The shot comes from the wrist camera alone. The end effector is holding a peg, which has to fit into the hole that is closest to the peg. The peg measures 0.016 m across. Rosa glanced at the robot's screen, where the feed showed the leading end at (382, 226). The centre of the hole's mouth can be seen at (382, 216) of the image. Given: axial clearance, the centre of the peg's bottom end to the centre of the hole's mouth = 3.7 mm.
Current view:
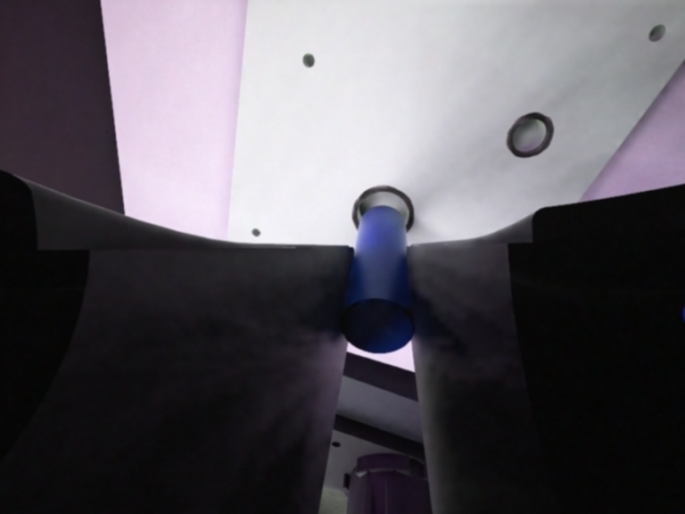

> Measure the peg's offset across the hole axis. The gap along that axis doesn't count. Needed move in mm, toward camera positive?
2.1 mm
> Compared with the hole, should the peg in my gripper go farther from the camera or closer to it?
It should go closer to the camera.
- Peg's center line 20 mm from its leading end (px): (380, 256)
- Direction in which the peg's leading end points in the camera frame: [0.13, -0.52, 0.84]
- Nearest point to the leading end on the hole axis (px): (382, 220)
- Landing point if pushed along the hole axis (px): (382, 221)
